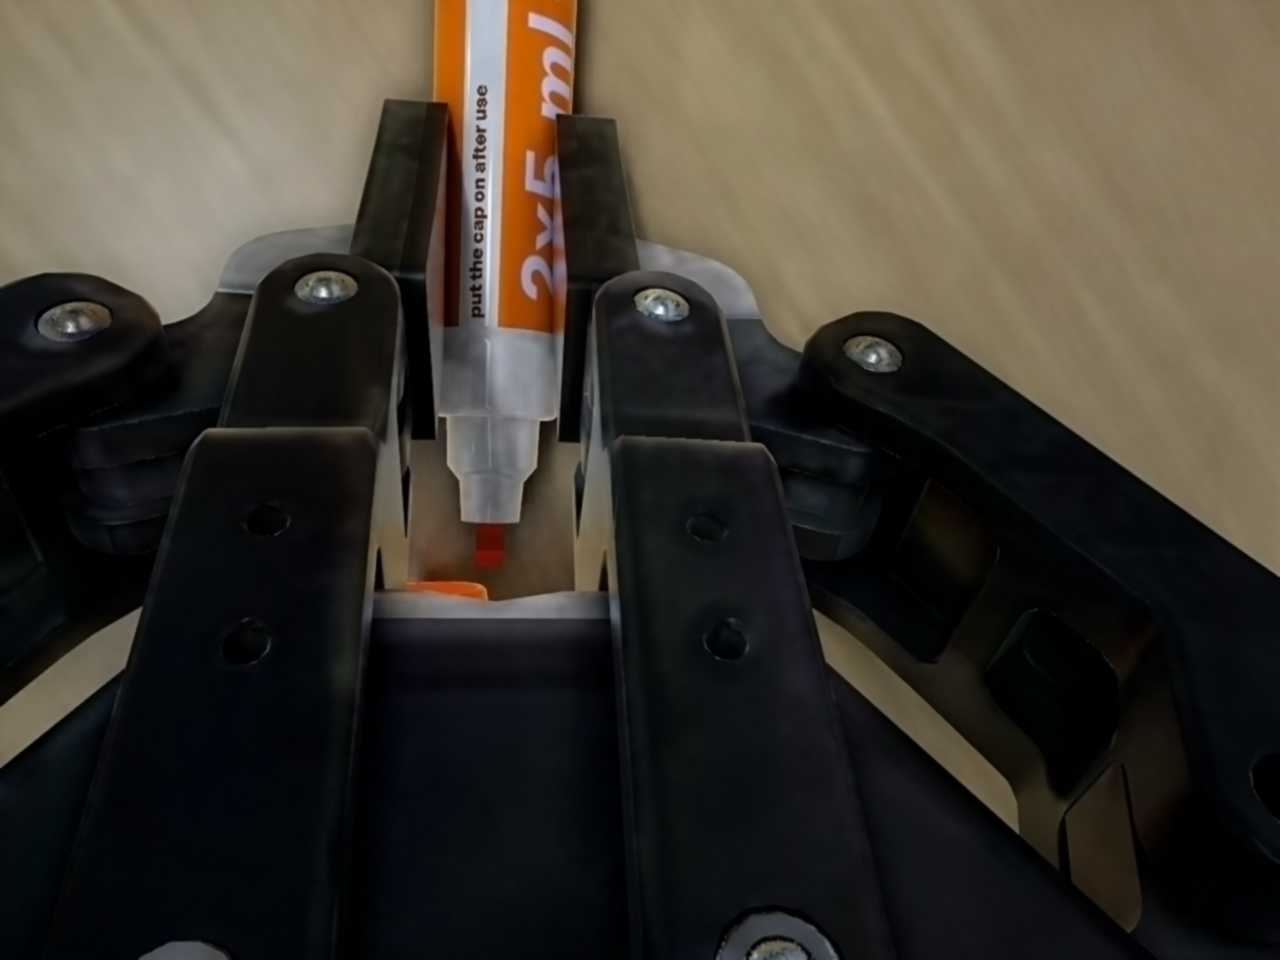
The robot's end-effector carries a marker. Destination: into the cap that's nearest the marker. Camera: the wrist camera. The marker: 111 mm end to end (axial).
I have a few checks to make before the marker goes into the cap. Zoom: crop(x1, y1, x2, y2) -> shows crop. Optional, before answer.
crop(280, 320, 680, 720)
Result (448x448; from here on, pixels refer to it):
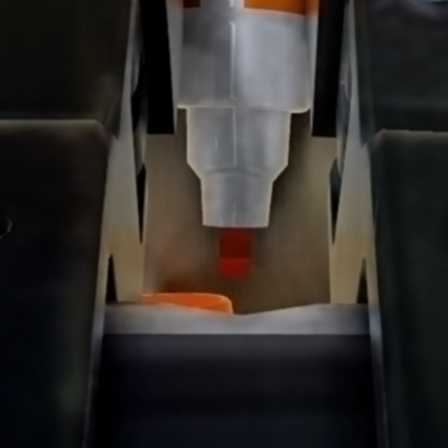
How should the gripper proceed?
Swing the marker's back end 3.0 degrees to the left, pivoting on its leading end. Shift the marker 7.9 mm to the left. Then guide it straight in.
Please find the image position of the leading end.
(233, 277)
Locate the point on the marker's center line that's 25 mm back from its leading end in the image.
(240, 57)
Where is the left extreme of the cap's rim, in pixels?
(103, 304)
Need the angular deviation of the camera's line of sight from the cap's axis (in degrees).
82.6 degrees
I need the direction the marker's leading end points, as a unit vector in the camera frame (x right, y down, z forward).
[-0.04, 1.00, 0.02]
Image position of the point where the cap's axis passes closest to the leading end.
(162, 281)
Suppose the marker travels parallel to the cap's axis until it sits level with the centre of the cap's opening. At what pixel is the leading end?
(234, 296)
